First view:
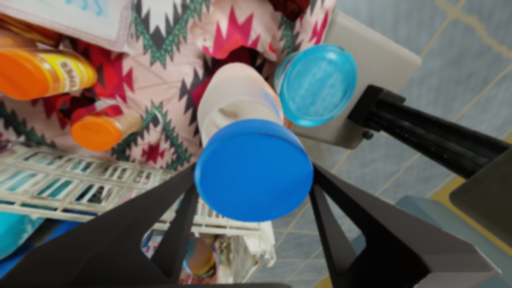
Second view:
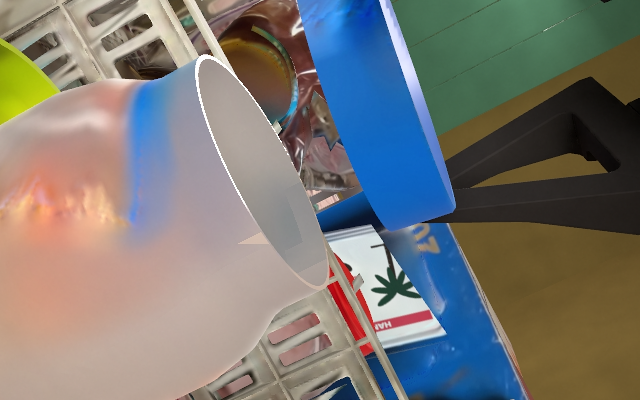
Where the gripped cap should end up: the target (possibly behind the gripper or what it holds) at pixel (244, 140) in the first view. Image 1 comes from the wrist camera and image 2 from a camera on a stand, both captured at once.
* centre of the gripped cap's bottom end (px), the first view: [254, 168]
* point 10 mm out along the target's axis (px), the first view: [245, 146]
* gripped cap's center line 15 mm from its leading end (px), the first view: [254, 181]
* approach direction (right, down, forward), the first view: [-0.13, -0.54, 0.83]
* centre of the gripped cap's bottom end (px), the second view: [348, 96]
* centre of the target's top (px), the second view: [267, 171]
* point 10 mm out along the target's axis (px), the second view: [299, 155]
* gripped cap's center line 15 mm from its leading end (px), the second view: [400, 77]
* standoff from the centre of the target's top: 2.9 cm
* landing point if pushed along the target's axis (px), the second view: [257, 144]
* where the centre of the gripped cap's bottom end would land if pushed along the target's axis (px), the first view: [250, 147]
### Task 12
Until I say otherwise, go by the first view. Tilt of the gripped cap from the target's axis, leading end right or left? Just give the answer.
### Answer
right
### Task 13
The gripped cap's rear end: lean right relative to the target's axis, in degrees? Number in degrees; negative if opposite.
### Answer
-6
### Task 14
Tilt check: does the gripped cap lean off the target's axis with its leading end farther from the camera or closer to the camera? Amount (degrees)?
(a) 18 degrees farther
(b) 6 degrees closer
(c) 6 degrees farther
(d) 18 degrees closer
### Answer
c
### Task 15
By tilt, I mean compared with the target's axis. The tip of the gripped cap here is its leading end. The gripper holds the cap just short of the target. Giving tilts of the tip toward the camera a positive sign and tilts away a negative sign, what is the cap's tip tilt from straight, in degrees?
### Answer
-6°
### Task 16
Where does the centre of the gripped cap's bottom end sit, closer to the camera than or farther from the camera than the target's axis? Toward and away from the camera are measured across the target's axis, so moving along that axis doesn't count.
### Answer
farther
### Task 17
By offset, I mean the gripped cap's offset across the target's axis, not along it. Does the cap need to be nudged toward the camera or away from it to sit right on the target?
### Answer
Toward it
